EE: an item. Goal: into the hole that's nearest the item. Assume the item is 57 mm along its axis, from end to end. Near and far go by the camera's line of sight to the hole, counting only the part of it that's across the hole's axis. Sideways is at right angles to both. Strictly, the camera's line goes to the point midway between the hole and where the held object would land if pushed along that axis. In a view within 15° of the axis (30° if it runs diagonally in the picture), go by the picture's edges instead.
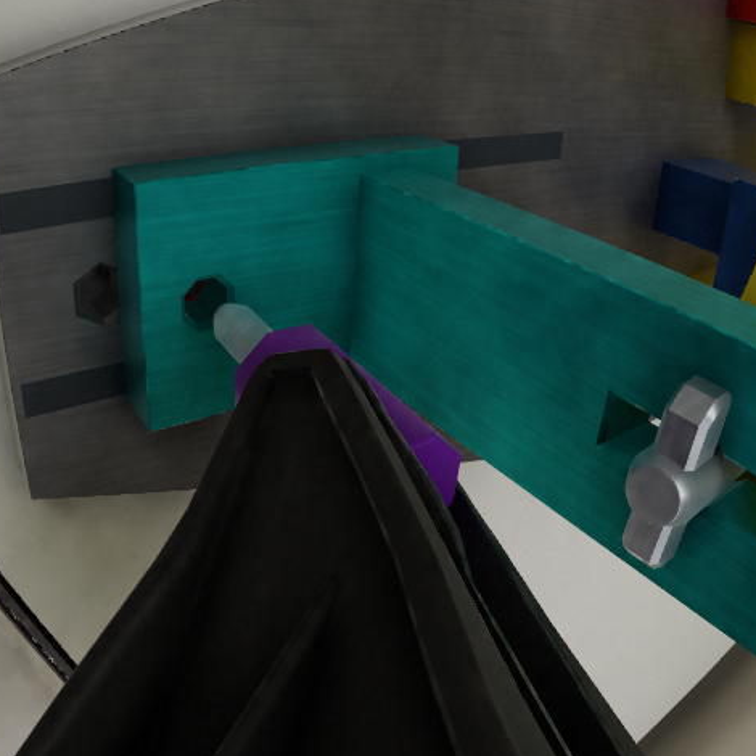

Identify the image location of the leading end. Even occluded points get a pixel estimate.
(225, 315)
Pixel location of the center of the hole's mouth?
(208, 302)
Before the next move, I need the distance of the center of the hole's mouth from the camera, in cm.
15.6 cm
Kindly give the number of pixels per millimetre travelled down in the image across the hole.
5.1
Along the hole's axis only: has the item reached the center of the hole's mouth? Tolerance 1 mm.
no
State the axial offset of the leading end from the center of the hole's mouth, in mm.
12.3 mm
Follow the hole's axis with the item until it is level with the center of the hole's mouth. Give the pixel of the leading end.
(198, 292)
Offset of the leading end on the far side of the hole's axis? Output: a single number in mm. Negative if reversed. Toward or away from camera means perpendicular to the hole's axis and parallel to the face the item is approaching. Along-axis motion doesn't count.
-3.3
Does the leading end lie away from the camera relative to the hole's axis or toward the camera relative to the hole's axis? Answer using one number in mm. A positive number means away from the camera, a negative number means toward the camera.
-3.3
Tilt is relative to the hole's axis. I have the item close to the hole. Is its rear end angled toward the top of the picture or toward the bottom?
Bottom
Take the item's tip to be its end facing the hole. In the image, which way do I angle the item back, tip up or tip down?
Tip down
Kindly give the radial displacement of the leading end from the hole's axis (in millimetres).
3.3 mm
